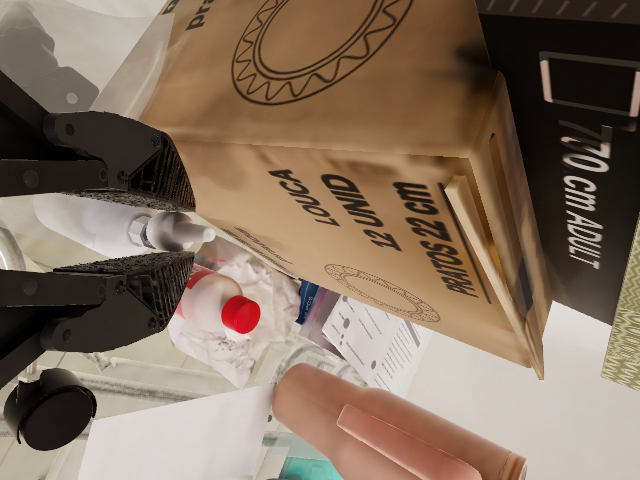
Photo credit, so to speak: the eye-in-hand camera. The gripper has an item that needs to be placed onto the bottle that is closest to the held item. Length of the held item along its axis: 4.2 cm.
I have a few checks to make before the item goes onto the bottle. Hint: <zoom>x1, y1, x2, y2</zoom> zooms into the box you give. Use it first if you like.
<zoom>110, 190, 240, 320</zoom>
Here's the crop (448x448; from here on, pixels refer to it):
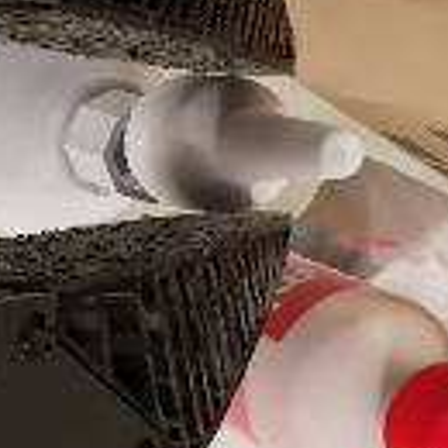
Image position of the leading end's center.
(190,141)
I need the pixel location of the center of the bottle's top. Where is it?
(153,153)
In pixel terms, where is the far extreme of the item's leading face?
(252,162)
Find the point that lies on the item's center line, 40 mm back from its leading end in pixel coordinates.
(336,151)
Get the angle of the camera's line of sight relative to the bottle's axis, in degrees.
30 degrees
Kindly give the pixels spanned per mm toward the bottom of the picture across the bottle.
7.1
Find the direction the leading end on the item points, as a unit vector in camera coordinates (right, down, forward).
[-0.72, -0.05, 0.70]
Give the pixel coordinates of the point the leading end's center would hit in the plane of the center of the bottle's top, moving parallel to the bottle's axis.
(184,139)
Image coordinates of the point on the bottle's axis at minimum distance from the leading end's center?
(159,155)
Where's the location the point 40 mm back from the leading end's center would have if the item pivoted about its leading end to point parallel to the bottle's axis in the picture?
(360,197)
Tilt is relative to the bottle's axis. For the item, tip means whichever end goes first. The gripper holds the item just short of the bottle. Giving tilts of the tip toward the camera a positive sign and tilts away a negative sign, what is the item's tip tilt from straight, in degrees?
-8°
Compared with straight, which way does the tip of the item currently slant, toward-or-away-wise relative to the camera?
Away from the camera
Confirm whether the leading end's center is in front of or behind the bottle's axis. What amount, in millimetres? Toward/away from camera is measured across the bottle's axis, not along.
behind, 3.7 mm
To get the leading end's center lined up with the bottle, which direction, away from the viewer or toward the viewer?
toward
